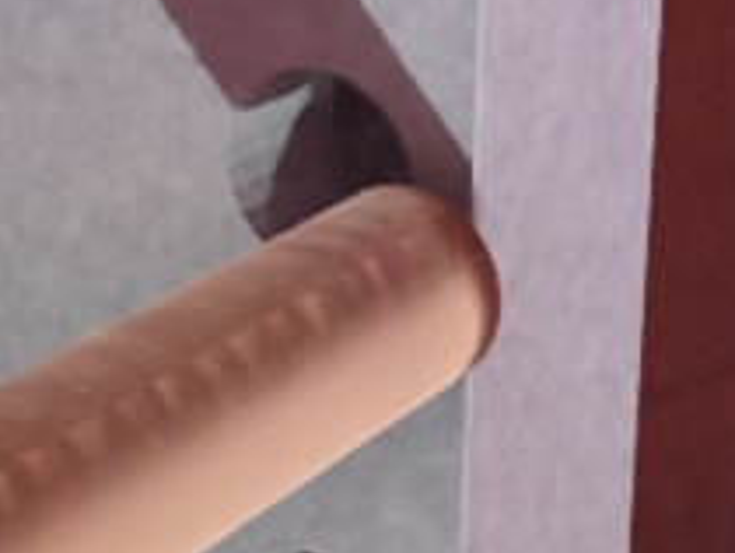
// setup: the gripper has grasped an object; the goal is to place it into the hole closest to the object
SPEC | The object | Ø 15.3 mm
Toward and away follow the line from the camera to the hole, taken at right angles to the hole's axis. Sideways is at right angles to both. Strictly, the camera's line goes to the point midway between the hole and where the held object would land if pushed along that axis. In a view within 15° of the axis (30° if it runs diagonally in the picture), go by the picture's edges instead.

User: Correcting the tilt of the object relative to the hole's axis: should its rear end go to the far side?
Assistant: Yes
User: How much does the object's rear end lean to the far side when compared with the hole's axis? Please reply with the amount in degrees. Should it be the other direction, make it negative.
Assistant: -2
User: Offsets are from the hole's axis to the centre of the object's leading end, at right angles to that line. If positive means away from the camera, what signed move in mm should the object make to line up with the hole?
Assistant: +6.4 mm
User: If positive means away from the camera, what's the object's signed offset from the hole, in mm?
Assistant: -6.4 mm
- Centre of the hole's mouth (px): (318, 175)
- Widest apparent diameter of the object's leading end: 208 px
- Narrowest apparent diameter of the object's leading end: 169 px
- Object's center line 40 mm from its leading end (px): (85, 479)
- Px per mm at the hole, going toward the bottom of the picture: 13.1
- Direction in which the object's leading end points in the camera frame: [0.50, -0.30, 0.81]
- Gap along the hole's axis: 4.7 mm
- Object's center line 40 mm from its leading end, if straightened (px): (67, 478)
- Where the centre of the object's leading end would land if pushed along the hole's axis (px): (442, 266)
